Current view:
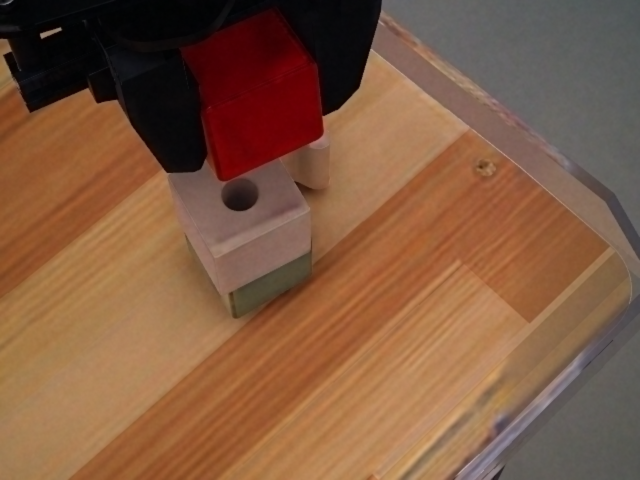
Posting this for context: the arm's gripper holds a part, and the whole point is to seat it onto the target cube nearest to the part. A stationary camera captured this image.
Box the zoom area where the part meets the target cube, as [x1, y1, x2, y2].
[70, 0, 430, 360]
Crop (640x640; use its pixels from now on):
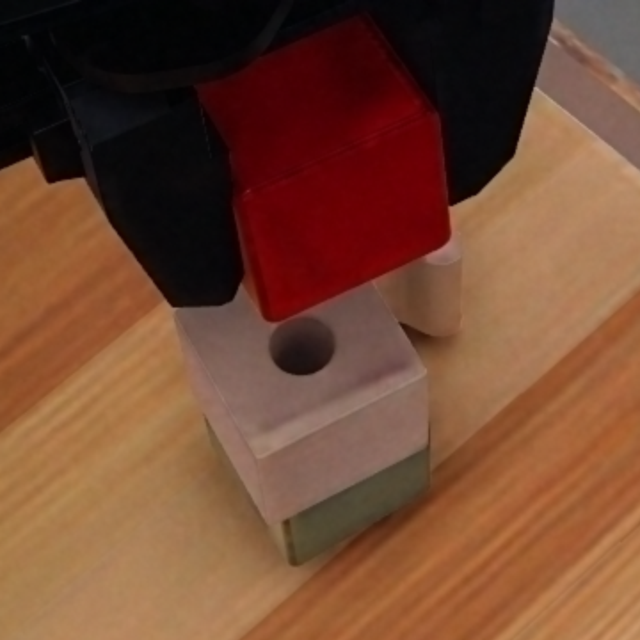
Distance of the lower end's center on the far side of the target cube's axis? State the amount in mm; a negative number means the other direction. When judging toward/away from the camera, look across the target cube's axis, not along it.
2
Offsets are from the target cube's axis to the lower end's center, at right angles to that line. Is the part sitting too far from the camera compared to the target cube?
Yes
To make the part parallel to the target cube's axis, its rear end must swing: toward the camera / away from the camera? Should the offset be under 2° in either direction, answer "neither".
toward
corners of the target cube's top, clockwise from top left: (168,309), (341,226), (431,371), (255,460)
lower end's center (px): (314,214)
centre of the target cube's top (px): (299,340)
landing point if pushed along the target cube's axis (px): (327,323)
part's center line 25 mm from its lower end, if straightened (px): (304,118)
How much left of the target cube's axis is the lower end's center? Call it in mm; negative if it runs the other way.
-5
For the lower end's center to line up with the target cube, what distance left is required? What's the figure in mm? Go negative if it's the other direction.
5
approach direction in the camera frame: [0.00, 0.42, 0.91]
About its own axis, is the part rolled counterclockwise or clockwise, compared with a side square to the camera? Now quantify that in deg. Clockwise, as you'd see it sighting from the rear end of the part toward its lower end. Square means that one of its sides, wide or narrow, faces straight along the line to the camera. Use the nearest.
counterclockwise, 18°
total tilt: 8°
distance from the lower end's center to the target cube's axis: 5 mm
